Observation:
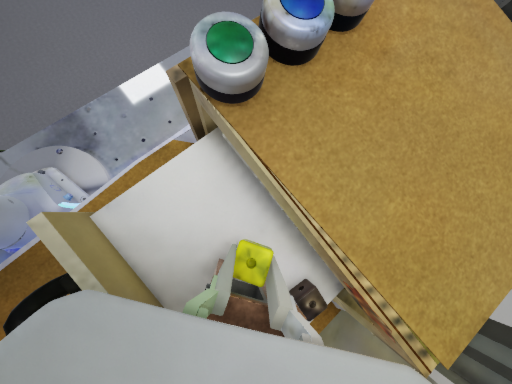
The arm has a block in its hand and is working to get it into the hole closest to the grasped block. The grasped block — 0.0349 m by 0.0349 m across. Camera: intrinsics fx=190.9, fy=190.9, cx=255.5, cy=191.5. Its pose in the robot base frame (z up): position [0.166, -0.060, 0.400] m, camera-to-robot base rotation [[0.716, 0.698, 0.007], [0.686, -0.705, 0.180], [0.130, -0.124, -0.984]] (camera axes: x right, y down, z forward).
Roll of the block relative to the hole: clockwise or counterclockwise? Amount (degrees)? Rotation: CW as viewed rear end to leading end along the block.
11° clockwise
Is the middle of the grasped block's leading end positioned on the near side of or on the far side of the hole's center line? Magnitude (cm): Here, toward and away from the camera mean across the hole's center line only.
Can't tell exactly from this view: somewhere between 0.40 cm to the near side and 0.90 cm to the far side. I'd look again from closer, or from another side.
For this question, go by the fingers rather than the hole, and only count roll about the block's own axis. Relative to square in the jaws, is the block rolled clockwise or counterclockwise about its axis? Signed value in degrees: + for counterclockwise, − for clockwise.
-10
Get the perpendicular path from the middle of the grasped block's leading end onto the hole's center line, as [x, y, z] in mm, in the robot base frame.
[0.3, 0.1, 0.1]
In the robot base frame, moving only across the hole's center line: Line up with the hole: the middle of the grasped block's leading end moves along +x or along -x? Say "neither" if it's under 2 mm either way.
neither
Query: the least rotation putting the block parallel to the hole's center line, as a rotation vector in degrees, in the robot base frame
[1, 0, 1]
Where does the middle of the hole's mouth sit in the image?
(243, 288)
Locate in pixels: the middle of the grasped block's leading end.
(246, 277)
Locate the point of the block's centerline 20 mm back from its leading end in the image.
(252, 258)
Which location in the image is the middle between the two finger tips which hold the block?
(250, 256)
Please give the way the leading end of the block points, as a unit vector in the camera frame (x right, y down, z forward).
[-0.32, 0.93, -0.18]
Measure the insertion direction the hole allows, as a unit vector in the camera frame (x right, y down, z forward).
[-0.31, 0.94, -0.16]
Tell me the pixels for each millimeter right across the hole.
1.0
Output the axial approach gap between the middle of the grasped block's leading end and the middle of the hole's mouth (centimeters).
0.97
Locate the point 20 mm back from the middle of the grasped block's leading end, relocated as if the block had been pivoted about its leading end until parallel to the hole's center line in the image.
(252, 258)
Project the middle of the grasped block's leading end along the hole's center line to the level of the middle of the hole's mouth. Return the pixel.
(243, 287)
